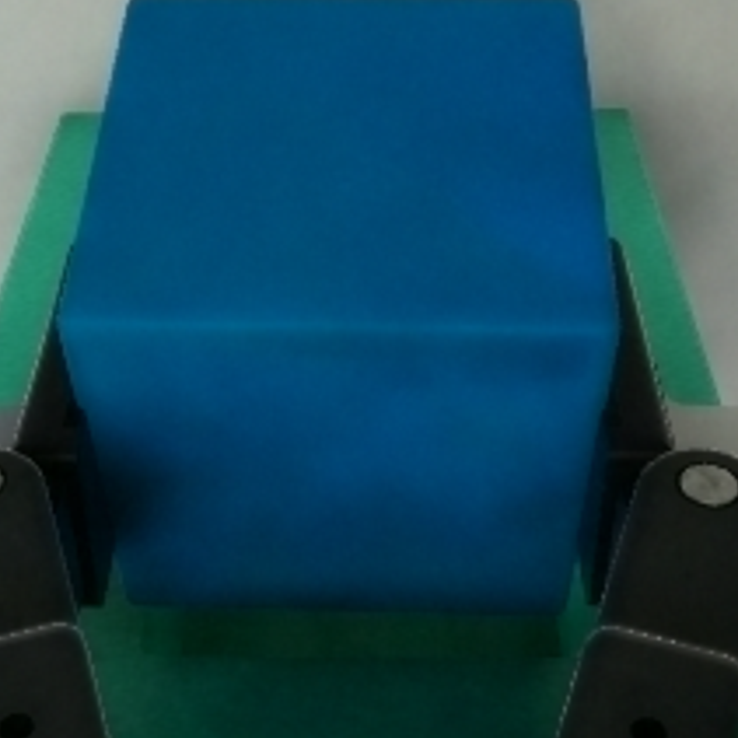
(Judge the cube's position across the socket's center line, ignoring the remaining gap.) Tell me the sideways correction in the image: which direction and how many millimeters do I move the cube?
Right, 2 mm

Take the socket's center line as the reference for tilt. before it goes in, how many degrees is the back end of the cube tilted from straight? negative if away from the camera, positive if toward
+12°

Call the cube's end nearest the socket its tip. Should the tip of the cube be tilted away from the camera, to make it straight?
No

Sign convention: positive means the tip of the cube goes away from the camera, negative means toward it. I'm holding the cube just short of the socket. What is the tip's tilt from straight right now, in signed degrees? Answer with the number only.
12

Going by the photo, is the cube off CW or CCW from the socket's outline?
It's off 2° CW.

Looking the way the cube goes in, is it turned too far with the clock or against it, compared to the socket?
With it

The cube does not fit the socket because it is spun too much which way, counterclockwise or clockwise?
clockwise
